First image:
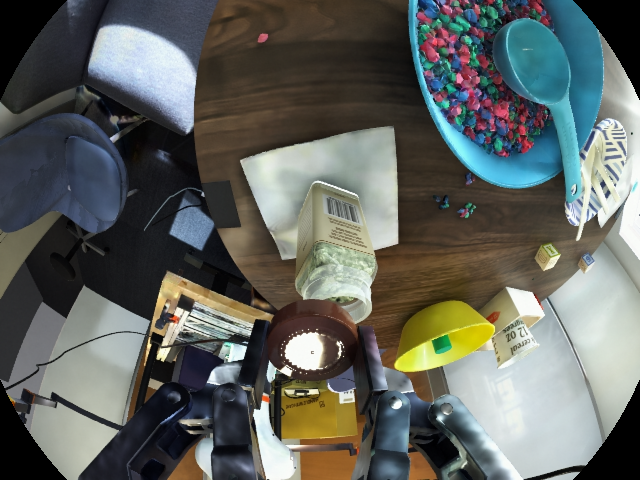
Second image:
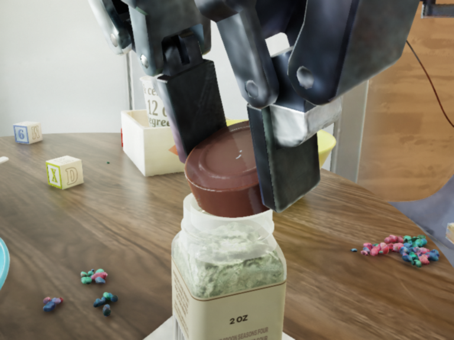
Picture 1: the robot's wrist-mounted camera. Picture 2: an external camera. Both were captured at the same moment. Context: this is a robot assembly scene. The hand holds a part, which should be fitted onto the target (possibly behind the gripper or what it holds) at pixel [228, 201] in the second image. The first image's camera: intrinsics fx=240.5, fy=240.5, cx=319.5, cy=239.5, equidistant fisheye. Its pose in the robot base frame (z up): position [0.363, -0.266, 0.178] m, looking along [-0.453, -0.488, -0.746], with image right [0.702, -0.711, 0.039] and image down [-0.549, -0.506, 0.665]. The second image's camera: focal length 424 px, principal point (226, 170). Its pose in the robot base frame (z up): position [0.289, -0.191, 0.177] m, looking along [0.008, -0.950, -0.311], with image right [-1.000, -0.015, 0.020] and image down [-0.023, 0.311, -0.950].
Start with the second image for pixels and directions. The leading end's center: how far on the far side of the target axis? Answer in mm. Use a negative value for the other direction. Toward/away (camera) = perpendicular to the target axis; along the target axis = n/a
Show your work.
The second image: leading end at (249, 176), target at (228, 201)
The first image: leading end at (312, 336), target at (338, 312)
Let g be the gap along the axis, d the offset away from the second image's camera, and s the offset to the right in the second image
s ≈ 8.2 mm
In the second image it looks 9.6 mm out along the axis: 0.92 g + 0.38 d - 0.01 s = 9.6
In the first image it looks -14.3 mm across the axis (right is positive): 0.61 d - 0.79 s = -14.3
Solving: g = 15.8 mm, d = -12.8 mm
So: -12.8
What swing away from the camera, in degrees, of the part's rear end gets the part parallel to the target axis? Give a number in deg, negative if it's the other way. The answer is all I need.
18
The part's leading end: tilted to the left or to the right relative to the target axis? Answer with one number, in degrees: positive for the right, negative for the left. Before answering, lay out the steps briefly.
Leading end at (249, 176)
10 mm back along its center line: (242, 155)
If it were straight, that would be at (250, 151)
The difference has a component of 7.9 px to the left
At about 2.71 px/mm, that's 7.9 / 2.71 = 2.9 mm
Its rear end leans asin(2.9 / 10) = 17° that way, so its leading end points to the right
So: 17
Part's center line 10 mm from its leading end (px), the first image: (312, 349)
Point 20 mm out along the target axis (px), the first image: (342, 345)
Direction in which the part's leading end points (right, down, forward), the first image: [-0.04, -0.30, 0.95]
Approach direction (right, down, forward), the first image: [-0.04, -0.66, 0.75]
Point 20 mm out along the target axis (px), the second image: (229, 156)
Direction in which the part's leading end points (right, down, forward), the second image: [0.28, 0.78, 0.55]
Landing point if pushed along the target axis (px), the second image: (247, 214)
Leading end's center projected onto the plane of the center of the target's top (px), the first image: (311, 310)
